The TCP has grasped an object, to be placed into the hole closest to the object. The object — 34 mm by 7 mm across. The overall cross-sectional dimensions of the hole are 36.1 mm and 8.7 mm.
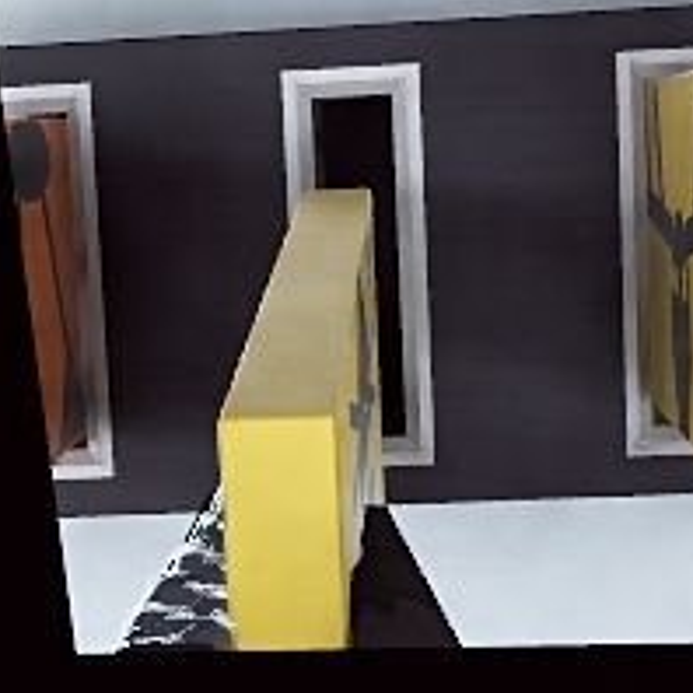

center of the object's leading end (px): [343, 354]
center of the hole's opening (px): [358, 270]
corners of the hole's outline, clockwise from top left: [298, 89], [400, 82], [417, 447], [318, 451]
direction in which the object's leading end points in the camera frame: [0.09, -0.26, 0.96]
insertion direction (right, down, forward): [0.09, -0.14, 0.99]

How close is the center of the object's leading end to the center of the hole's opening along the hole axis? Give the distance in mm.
Unclear from nearly end-on: probably 0 to 8 mm. A look from the side would settle it.
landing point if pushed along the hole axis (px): [345, 349]
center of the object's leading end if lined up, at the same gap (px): [357, 273]
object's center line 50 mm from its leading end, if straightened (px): [325, 420]

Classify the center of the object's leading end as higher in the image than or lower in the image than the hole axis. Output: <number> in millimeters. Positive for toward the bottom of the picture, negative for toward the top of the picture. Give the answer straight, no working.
8.3

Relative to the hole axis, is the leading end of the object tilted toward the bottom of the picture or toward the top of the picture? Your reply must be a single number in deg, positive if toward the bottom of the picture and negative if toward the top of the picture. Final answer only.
-7
